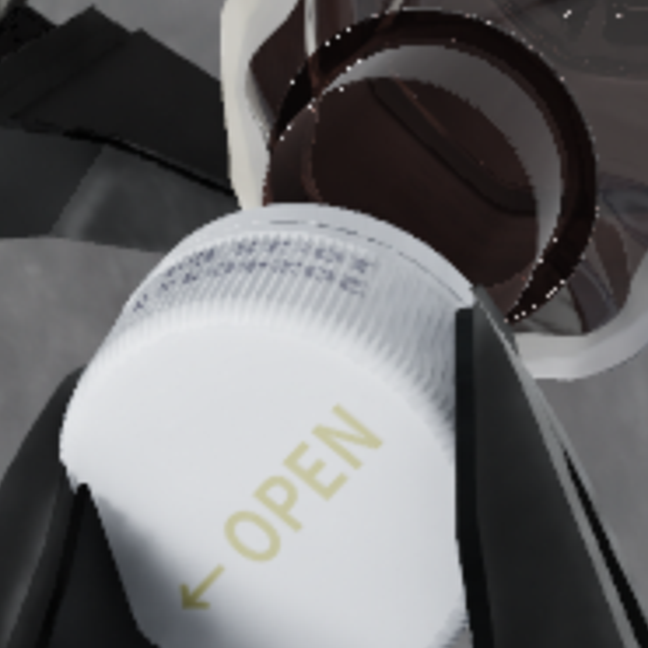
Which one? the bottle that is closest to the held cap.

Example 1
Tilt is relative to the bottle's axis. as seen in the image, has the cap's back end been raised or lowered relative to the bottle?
it's been lowered.
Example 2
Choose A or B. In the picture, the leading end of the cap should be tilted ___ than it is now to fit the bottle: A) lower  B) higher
A
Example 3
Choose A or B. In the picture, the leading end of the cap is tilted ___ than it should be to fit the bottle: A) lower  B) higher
B
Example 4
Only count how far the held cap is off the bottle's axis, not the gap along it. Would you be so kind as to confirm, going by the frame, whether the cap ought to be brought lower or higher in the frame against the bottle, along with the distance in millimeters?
Higher, 5.2 mm
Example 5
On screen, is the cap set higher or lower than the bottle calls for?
lower
